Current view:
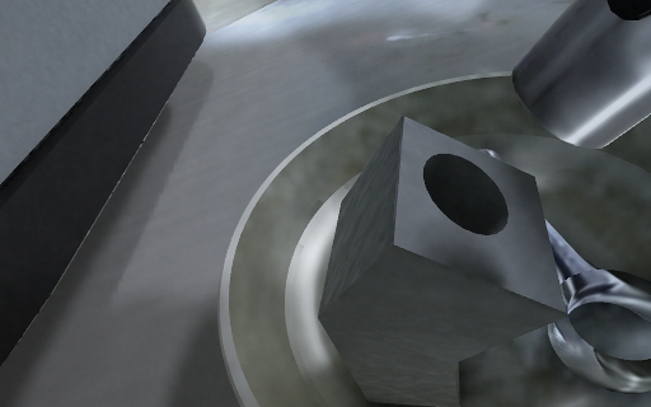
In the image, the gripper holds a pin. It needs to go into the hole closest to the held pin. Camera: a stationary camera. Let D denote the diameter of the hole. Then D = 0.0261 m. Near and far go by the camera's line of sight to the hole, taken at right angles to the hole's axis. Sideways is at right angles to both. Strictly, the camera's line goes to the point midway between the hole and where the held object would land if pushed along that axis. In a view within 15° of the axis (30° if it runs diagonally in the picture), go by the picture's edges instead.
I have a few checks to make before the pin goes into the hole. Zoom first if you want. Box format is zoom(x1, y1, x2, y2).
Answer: zoom(281, 0, 651, 370)
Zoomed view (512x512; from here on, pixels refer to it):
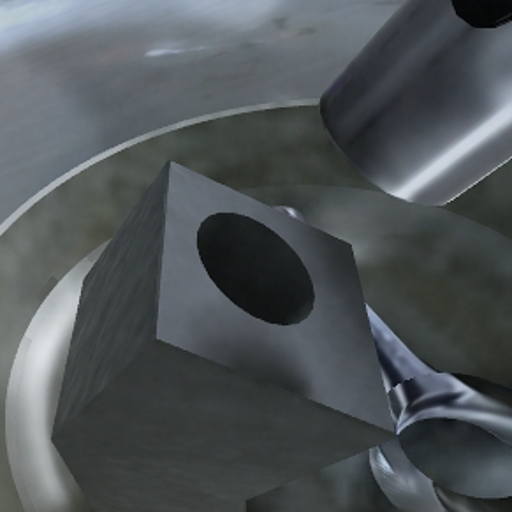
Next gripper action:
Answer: Tilt the pin's rear end 4° further from the camera, pivoting on its leading end. Then push it straight in.
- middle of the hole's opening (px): [256, 265]
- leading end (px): [383, 146]
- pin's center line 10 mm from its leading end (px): [442, 93]
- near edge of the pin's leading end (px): [353, 173]
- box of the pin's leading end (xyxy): [314, 89, 450, 210]
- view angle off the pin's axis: 67°
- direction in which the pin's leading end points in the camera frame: [-0.33, 0.52, 0.79]
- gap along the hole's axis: 30.1 mm
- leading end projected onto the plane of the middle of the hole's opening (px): [255, 263]
